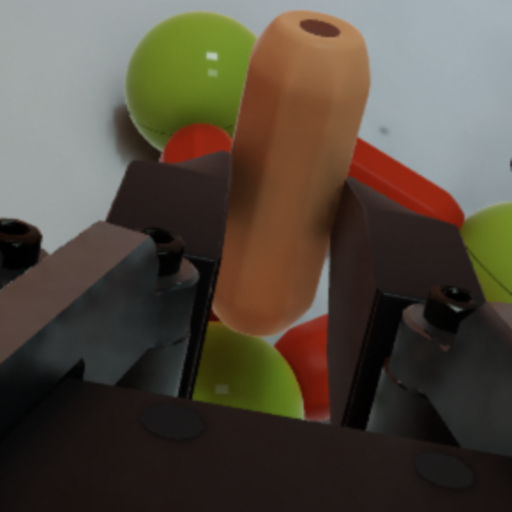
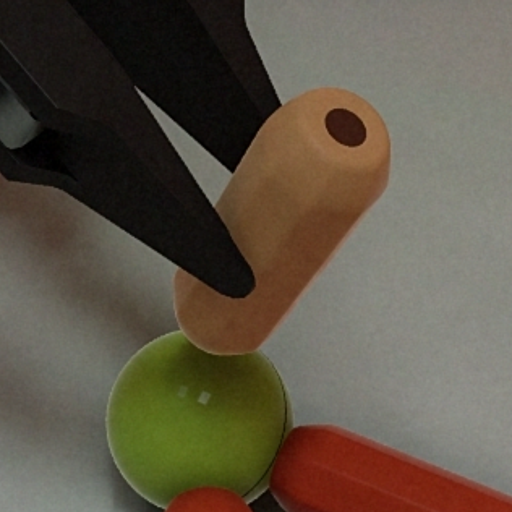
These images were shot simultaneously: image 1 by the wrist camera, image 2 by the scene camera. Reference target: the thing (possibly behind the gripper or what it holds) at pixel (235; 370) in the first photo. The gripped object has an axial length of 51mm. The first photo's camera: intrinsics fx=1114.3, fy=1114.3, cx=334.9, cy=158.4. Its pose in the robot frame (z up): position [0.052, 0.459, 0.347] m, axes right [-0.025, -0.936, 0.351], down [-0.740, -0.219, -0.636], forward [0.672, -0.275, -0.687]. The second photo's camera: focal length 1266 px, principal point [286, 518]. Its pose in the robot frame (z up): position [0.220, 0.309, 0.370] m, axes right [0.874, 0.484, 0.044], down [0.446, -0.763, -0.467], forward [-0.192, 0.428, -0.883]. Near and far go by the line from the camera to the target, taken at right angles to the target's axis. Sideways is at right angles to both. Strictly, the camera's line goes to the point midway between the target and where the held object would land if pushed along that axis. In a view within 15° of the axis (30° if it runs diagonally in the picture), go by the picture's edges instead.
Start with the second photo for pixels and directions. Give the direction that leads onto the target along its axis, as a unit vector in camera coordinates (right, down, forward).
[-0.04, 0.47, 0.88]
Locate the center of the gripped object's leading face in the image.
[213, 321]
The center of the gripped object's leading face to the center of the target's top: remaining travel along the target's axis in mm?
14 mm
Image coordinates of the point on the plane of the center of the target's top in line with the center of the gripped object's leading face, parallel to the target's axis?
[214, 369]
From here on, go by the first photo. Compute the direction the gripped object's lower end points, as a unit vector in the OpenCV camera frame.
[-0.22, 0.87, 0.44]
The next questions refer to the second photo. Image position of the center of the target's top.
[198, 369]
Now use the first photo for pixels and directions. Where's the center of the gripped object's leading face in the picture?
[252, 314]
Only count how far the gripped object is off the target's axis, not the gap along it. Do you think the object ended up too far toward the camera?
No
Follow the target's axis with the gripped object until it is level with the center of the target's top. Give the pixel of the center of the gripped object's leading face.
[228, 357]
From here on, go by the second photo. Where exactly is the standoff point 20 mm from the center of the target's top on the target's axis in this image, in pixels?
[196, 297]
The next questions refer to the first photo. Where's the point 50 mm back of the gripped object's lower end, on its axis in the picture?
[319, 31]
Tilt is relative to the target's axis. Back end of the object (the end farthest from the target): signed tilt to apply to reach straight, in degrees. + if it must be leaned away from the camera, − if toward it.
-16°
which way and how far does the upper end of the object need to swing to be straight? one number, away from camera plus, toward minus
-16°
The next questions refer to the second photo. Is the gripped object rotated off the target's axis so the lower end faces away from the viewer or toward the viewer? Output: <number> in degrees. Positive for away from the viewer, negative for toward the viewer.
5
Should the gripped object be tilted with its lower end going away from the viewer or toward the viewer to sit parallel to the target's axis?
Toward
